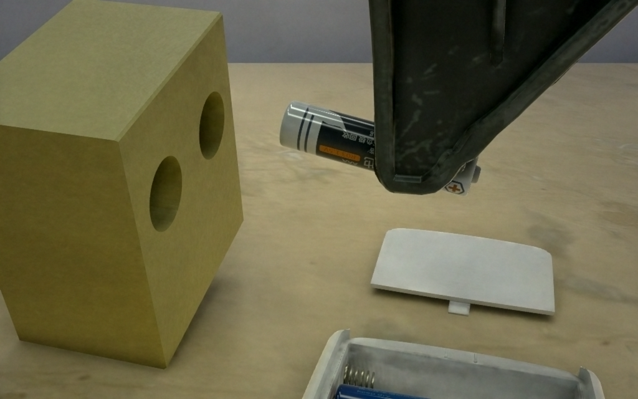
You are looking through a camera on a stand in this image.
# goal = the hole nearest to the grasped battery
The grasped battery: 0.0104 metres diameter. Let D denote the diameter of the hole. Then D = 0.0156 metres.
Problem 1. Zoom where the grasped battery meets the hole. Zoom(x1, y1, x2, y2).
zoom(150, 20, 400, 270)
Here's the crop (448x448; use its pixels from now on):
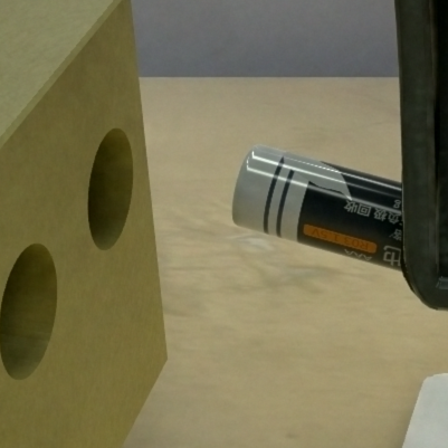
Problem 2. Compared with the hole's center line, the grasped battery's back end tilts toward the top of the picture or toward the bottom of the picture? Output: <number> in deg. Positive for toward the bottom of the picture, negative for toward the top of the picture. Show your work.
Leading end at (243, 184)
10 mm back along its center line: (320, 205)
If it were straight, that would be at (322, 193)
The difference has a component of 11.3 px toward the bottom of the picture
At about 8.23 px/mm, that's 11.3 / 8.23 = 1.4 mm
Its back end leans asin(1.4 / 10) = 8° that way, so its leading end points toward the top of the picture
=> 8
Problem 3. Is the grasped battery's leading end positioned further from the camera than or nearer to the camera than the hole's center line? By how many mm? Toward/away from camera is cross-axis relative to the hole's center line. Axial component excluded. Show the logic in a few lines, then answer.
Leading end at (243, 184), hole at (111, 189)
Gap along the axis ≈ 17.4 mm
Pushed straight in, it lands at (111, 167)
Its miss has a component of 2.3 px nearer to the camera
Scale that way ≈ 2.81 px/mm
Offset = 2.3 / 2.81 = 0.8 mm
=> 0.8 mm nearer
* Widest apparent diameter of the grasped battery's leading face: 85 px
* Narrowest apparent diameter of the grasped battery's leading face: 19 px
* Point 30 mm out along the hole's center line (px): (341, 219)
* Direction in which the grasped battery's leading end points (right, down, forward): [-0.95, -0.27, 0.16]
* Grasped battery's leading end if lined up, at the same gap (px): (242, 206)
